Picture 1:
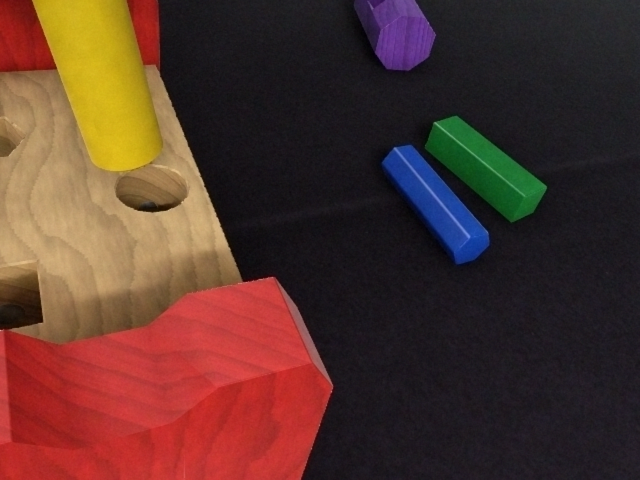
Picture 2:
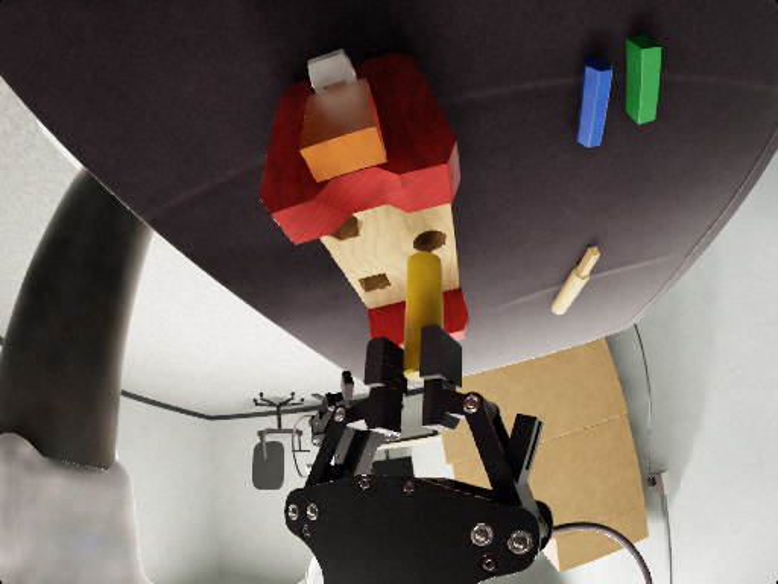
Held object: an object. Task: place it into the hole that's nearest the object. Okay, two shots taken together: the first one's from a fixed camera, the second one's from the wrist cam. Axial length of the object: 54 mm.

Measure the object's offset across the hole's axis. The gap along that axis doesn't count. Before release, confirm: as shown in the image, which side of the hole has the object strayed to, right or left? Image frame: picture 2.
Left
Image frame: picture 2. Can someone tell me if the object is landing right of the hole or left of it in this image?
It's landing left of it.
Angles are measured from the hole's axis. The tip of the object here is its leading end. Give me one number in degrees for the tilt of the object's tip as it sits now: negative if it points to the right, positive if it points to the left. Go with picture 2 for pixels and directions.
-10°
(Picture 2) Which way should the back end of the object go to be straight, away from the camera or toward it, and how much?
Away from the camera, 5 degrees.
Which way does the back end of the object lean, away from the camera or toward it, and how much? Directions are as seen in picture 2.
Toward the camera, 5 degrees.
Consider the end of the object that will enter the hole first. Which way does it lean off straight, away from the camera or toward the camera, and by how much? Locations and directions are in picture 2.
Away from the camera, 5°
